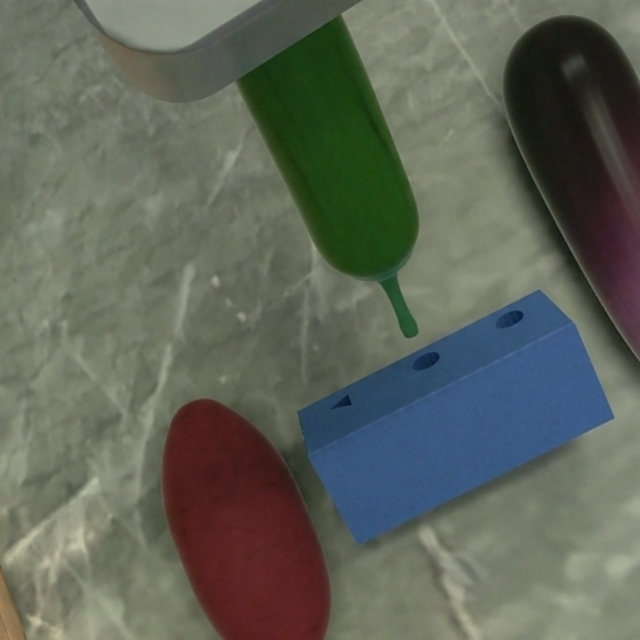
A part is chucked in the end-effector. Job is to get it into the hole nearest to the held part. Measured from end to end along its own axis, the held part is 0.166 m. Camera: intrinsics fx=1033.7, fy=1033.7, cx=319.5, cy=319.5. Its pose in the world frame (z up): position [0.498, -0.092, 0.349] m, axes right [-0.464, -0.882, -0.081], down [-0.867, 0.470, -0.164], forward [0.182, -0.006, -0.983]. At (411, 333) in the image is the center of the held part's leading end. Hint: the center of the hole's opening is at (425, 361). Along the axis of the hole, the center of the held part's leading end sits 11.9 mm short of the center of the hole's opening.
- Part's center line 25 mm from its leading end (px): (381, 264)
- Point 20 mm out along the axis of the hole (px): (396, 302)
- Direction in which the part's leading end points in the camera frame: [0.37, 0.71, 0.60]
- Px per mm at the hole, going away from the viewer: 1.6
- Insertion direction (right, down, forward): [0.44, 0.82, 0.36]
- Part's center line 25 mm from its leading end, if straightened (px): (373, 255)
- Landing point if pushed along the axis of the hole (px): (428, 368)

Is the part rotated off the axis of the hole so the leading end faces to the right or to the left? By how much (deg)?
2° left

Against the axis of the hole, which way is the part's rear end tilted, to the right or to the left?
Right

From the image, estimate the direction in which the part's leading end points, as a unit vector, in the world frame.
[-0.68, 0.01, -0.73]

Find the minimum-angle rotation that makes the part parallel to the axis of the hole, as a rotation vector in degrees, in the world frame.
[0, 15, 0]

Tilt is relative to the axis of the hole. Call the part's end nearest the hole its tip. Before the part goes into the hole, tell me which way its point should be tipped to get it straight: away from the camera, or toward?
Toward

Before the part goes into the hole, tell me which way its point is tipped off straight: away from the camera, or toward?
Away

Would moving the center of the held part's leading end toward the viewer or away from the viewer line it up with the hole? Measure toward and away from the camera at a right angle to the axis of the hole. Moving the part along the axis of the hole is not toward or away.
Away

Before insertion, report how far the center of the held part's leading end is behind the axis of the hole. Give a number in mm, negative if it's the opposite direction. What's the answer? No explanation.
-5
